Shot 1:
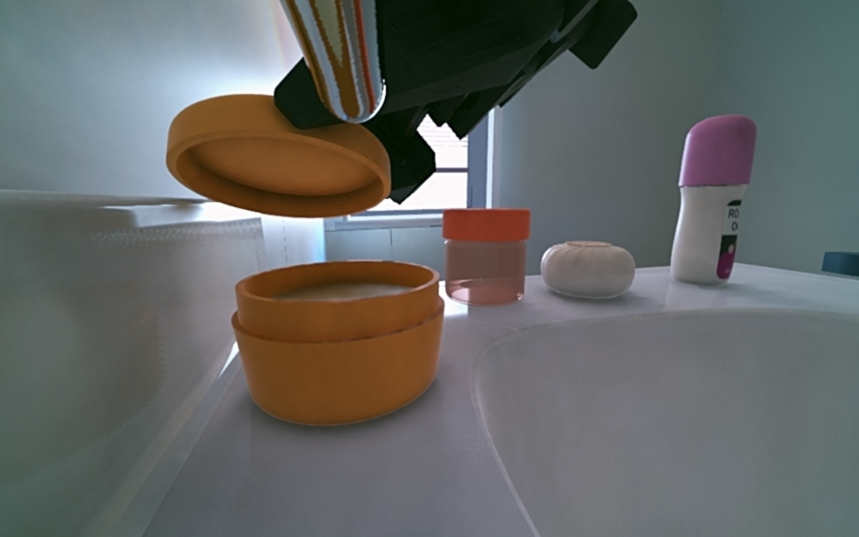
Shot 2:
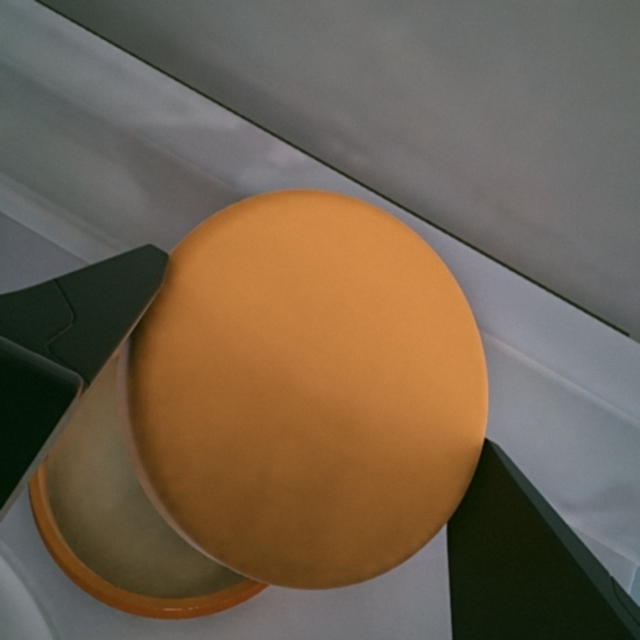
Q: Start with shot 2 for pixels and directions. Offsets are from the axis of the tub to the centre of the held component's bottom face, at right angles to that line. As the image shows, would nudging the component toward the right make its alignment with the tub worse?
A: Yes
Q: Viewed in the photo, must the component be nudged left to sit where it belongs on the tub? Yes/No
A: Yes
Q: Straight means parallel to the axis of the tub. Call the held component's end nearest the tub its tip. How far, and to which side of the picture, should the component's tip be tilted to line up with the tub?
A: 16° to the right
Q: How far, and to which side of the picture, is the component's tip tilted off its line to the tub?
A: 16° to the left
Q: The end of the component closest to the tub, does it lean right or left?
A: It leans left.
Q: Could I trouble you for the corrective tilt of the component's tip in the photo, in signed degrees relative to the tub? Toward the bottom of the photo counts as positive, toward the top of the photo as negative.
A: +12°
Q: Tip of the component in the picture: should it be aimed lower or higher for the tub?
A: lower
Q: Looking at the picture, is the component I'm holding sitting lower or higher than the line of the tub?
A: higher
